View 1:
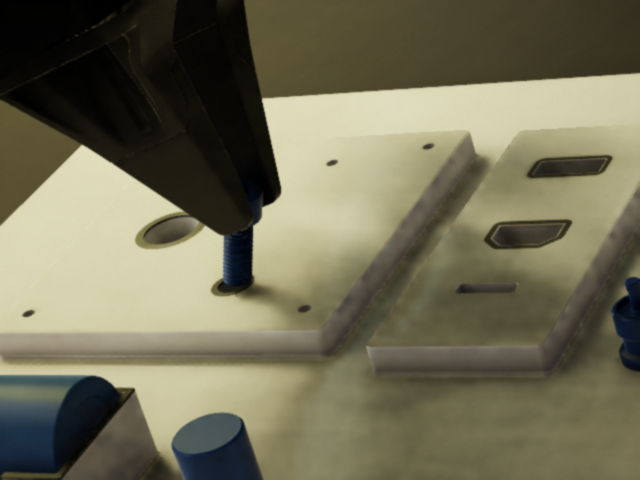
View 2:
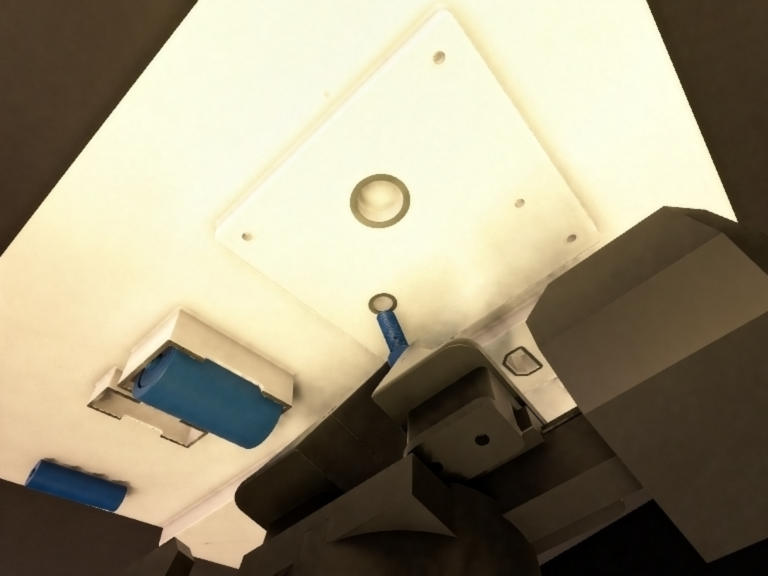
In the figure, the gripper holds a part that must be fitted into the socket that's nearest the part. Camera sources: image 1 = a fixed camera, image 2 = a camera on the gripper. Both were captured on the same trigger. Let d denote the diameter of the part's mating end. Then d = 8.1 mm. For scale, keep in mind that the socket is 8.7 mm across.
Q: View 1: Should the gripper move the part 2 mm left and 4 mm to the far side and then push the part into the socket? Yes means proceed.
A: No. Tilt the part's back end 16.3 deg left and 8.2 deg to the far side, pivoting on its leading end. Then make that move, and guide it straight in.
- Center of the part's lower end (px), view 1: [237, 279]
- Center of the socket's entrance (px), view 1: [232, 284]
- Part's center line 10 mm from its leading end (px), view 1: [238, 248]
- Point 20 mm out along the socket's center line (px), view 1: [211, 222]
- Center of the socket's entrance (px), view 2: [382, 304]
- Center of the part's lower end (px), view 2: [385, 315]
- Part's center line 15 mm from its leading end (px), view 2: [397, 343]
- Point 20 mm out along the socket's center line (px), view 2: [387, 337]
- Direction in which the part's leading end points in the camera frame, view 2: [-0.33, -0.73, 0.59]
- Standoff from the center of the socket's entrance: 3 mm
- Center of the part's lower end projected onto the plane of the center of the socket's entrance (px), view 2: [384, 311]
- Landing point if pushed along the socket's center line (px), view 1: [240, 287]
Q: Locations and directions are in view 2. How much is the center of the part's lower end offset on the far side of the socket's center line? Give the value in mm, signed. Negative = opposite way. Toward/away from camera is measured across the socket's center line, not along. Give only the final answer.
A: 4
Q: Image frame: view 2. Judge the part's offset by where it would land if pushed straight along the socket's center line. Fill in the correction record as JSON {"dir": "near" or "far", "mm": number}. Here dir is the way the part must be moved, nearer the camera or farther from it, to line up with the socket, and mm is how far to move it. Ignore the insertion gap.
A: {"dir": "near", "mm": 4}
